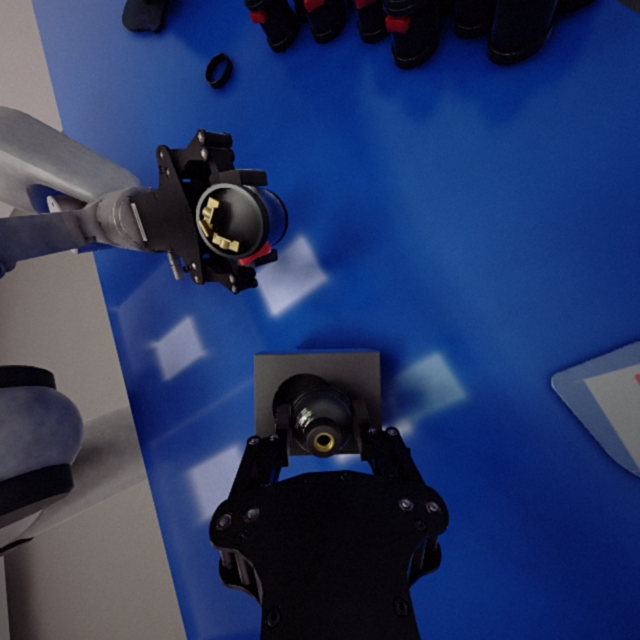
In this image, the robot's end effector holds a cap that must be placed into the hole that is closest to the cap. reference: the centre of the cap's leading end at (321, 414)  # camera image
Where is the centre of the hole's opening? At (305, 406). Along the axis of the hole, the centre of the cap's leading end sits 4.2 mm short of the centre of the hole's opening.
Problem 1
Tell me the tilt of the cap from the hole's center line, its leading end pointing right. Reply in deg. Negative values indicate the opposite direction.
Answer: -1
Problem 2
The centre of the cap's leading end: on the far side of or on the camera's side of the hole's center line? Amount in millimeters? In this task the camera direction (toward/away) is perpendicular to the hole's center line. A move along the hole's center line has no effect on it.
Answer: 4 mm to the far side
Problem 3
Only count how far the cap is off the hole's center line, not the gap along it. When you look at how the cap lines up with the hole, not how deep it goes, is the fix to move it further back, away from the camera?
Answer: No
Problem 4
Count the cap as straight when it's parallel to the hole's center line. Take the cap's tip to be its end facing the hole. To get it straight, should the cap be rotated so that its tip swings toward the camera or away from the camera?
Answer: Away from the camera
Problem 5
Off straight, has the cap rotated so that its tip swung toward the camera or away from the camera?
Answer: Toward the camera
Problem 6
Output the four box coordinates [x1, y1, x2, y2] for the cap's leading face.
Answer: [290, 384, 352, 443]
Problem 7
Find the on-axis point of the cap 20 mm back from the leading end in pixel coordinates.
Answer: (322, 431)
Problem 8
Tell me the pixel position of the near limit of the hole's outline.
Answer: (305, 373)
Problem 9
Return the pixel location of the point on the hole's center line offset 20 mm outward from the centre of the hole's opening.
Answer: (303, 416)
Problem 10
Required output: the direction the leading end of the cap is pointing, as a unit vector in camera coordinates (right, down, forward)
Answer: [-0.04, -0.12, 0.99]
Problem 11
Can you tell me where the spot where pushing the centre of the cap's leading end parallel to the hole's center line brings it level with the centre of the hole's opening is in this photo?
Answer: (321, 412)
